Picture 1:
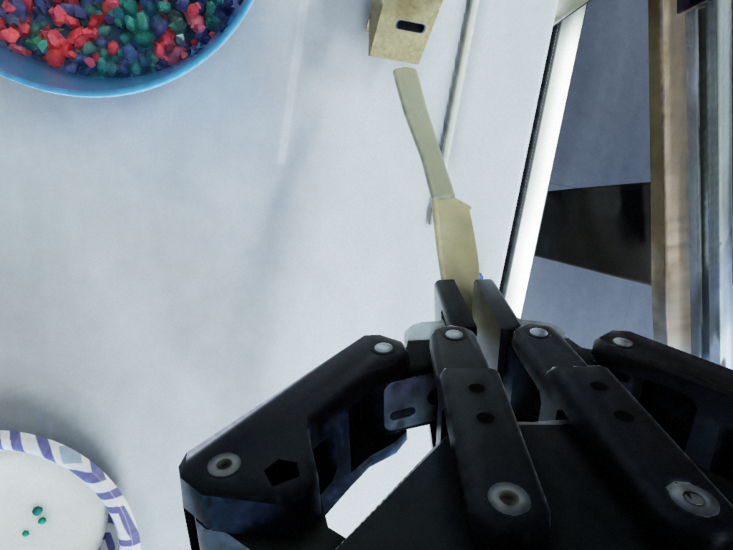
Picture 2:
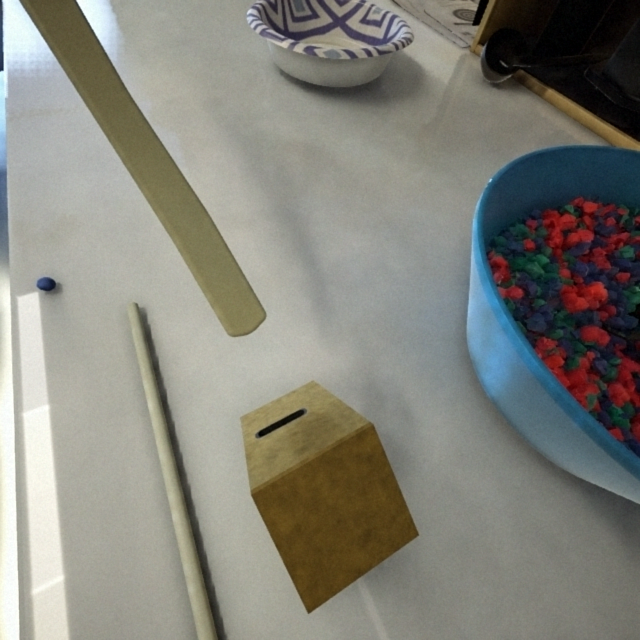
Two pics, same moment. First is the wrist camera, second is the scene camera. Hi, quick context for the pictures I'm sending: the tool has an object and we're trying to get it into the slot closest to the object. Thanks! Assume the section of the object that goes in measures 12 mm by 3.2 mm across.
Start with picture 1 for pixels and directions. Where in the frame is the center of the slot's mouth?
(410, 26)
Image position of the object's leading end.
(404, 68)
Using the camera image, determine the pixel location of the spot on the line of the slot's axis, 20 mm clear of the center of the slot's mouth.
(411, 56)
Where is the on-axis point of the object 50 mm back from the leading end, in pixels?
(420, 141)
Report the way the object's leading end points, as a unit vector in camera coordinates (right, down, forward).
[-0.10, -0.84, 0.53]
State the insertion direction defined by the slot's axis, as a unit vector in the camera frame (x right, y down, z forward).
[0.01, -0.91, 0.41]
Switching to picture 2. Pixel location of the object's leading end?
(252, 332)
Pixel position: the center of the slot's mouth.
(281, 422)
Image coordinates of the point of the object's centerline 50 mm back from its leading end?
(149, 144)
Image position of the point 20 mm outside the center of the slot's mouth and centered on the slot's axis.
(251, 356)
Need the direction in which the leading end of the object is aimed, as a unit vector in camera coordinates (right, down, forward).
[0.41, 0.87, 0.30]
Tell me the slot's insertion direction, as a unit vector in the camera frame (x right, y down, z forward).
[0.38, 0.92, 0.12]
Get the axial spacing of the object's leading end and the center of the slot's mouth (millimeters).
25 mm
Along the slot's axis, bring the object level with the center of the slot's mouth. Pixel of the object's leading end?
(288, 414)
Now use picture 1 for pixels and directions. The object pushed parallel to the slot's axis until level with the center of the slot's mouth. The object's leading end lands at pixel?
(403, 31)
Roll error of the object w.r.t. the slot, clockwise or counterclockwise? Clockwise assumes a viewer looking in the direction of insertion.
counterclockwise
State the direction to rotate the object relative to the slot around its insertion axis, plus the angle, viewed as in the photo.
clockwise, 8°
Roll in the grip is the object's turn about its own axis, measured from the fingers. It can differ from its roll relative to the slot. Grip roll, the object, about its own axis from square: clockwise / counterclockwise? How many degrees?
clockwise, 4 degrees
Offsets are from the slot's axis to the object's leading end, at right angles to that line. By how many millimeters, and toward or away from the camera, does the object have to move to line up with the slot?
2 mm toward the camera.
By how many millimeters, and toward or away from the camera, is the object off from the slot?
2 mm away from the camera.
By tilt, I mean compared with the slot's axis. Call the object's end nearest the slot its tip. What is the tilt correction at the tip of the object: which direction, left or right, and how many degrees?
Right, 7°
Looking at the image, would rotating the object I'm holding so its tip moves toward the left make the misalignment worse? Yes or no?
Yes
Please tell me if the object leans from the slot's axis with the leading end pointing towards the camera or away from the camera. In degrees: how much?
away, 7 degrees
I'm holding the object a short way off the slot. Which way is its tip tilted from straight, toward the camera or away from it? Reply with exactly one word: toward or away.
away
